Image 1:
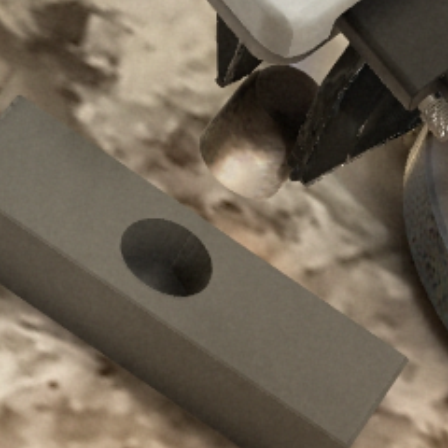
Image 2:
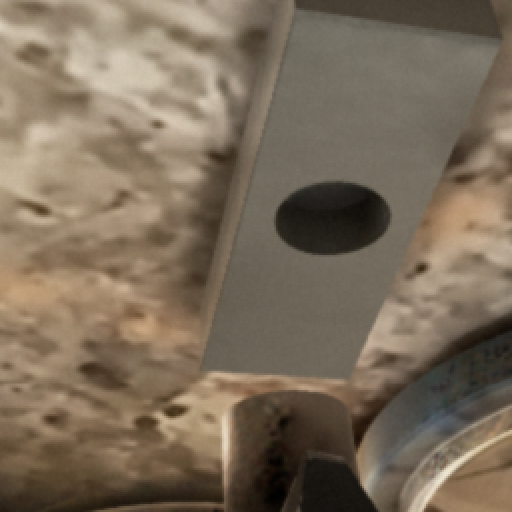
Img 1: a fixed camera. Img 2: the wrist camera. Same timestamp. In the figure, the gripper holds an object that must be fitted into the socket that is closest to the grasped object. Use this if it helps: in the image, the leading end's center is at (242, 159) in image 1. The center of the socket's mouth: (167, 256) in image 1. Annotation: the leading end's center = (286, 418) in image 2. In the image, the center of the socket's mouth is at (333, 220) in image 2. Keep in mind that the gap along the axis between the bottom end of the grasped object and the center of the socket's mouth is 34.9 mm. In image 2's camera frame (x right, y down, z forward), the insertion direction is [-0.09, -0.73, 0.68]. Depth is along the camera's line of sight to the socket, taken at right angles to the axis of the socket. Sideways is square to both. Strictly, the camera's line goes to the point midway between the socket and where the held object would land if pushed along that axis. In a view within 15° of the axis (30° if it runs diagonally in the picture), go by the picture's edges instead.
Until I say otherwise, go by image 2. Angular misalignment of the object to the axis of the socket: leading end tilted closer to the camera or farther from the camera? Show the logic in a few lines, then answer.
Leading end at (286, 418)
10 mm back along its center line: (290, 490)
If it were straight, that would be at (290, 486)
The difference has a component of 4.0 px farther from the camera
At about 3.71 px/mm, that's 4.0 / 3.71 = 1.1 mm
Its tail end leans asin(1.1 / 10) = 6° that way, so its leading end points closer to the camera
Final answer: closer
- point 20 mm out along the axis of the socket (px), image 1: (214, 181)
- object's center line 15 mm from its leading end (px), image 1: (287, 104)
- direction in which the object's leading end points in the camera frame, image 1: [-0.50, 0.60, 0.62]
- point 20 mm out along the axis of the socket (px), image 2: (345, 322)
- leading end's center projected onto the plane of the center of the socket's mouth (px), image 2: (273, 225)
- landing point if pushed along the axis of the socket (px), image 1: (158, 292)
